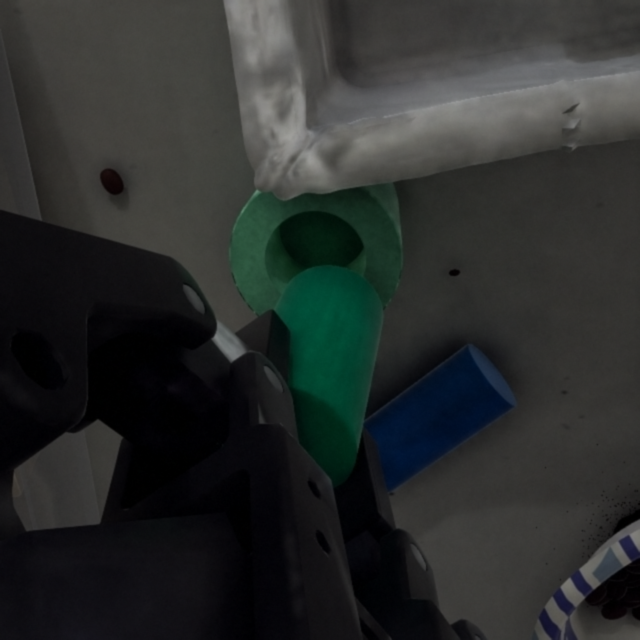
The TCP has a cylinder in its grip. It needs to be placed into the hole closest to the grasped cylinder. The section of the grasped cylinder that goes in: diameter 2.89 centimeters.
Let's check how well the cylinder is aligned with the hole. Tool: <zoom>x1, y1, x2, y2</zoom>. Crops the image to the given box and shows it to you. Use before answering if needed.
<zoom>160, 130, 500, 470</zoom>
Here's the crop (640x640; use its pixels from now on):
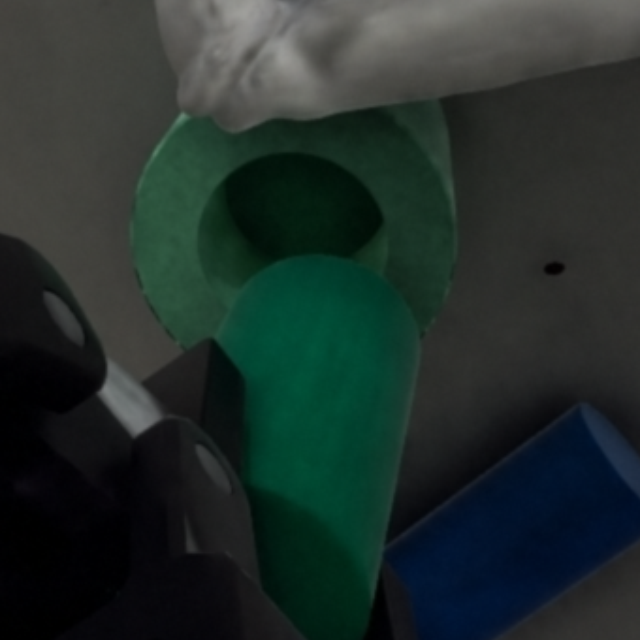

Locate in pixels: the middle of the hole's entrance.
(292, 245)

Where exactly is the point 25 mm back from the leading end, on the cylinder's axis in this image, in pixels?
(293, 430)

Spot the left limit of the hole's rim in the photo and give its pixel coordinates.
(198, 225)

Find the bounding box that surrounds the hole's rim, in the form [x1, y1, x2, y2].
[197, 152, 387, 333]

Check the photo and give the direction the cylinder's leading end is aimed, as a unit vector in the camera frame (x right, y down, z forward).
[0.16, -0.45, 0.88]

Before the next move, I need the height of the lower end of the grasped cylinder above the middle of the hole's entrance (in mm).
19.1

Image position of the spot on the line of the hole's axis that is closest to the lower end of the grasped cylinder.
(280, 288)

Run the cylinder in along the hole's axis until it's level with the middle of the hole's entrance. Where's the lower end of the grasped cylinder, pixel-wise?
(330, 298)

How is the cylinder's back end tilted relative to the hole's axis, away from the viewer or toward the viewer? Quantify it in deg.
5° away

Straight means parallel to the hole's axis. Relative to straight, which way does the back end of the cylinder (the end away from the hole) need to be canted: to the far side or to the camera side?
Camera side

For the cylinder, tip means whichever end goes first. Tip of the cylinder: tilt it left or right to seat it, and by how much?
Left by 4°

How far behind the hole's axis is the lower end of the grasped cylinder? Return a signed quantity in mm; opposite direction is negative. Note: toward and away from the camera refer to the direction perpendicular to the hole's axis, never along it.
7.2

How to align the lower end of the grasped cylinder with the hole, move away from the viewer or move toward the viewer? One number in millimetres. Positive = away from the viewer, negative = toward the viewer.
-7.2

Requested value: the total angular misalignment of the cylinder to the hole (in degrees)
6
